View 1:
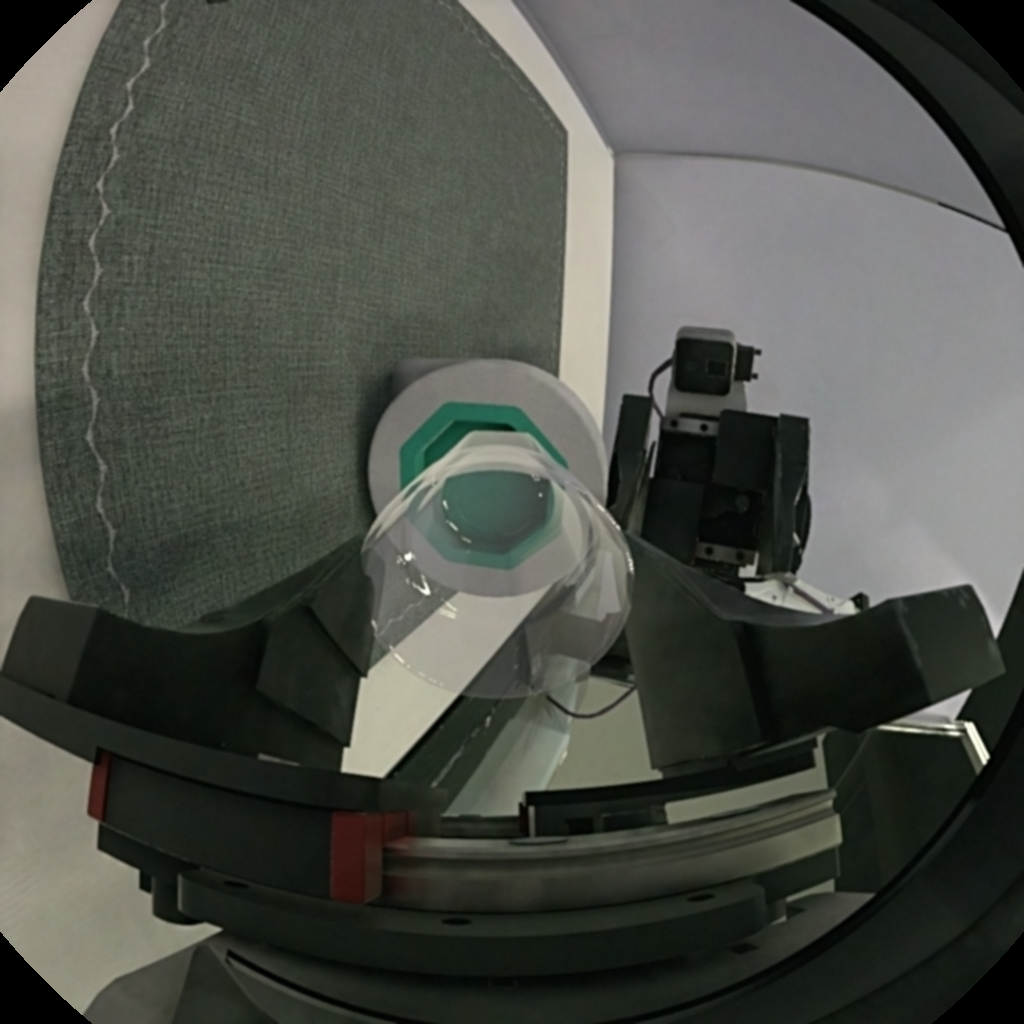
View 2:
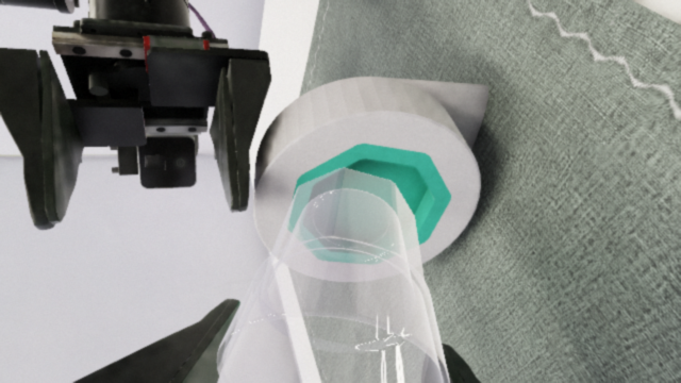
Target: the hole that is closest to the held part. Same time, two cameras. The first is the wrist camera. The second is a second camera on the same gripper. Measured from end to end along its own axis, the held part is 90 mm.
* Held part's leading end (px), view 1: (498, 496)
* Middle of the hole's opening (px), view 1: (479, 489)
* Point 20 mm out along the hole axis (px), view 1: (467, 503)
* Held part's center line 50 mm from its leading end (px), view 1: (496, 541)
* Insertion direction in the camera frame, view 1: [0.20, -0.36, 0.91]
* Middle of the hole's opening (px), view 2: (368, 212)
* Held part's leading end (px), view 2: (350, 219)
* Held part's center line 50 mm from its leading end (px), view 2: (341, 295)
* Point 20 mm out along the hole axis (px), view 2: (375, 239)
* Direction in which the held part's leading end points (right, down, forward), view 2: [0.10, -0.61, 0.79]
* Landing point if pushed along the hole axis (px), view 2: (349, 210)
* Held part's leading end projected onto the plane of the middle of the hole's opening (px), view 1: (501, 491)

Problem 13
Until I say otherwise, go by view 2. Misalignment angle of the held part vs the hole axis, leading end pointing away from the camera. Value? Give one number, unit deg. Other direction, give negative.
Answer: 5

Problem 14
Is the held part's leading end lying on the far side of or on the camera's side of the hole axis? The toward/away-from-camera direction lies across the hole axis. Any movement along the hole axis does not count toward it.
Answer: Camera's side

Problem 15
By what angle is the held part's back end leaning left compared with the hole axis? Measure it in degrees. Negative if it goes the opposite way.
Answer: 12

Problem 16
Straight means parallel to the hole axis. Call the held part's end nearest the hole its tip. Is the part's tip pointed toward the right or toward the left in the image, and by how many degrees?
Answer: Toward the right, 12°

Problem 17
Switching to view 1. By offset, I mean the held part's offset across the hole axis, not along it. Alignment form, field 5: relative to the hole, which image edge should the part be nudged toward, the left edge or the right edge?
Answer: Left edge

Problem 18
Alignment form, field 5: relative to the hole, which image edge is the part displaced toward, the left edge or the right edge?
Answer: Right edge
